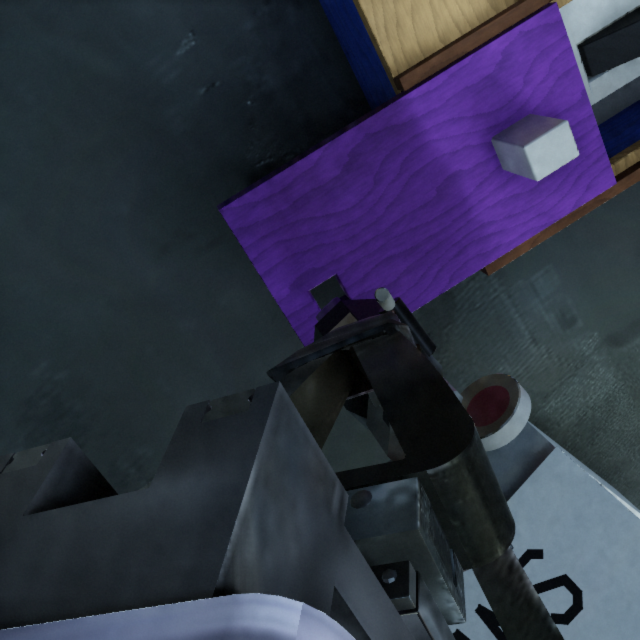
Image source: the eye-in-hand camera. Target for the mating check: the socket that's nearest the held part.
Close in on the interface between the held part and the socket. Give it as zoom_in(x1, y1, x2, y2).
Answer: zoom_in(250, 240, 370, 360)
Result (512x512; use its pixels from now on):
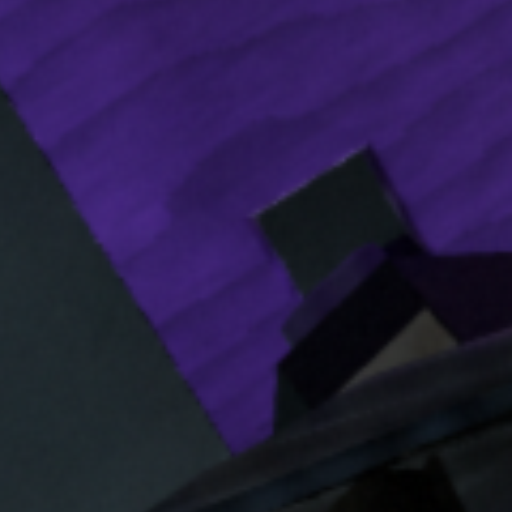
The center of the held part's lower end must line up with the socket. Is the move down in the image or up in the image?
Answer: Down
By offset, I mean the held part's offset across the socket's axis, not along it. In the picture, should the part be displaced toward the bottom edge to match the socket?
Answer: Yes
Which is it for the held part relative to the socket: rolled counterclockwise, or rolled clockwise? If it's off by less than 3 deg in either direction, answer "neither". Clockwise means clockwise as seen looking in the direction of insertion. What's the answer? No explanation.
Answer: Counterclockwise
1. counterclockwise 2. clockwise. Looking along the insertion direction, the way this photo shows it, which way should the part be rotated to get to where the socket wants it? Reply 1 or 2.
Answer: 2
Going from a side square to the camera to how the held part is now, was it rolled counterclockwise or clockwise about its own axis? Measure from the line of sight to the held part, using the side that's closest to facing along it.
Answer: Counterclockwise
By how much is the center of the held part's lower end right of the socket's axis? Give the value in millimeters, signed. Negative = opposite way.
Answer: -5
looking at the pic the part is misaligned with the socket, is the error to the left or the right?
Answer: to the left
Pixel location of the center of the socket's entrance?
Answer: (342, 236)
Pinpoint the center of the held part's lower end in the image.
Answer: (351, 308)
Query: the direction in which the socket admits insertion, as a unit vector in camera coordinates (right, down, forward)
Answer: [-0.26, -0.35, 0.90]
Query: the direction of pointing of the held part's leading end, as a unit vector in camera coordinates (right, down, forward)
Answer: [-0.27, -0.35, 0.90]
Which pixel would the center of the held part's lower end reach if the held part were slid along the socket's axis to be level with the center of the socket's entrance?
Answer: (282, 223)
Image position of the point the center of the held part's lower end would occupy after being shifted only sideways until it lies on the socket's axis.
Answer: (415, 321)
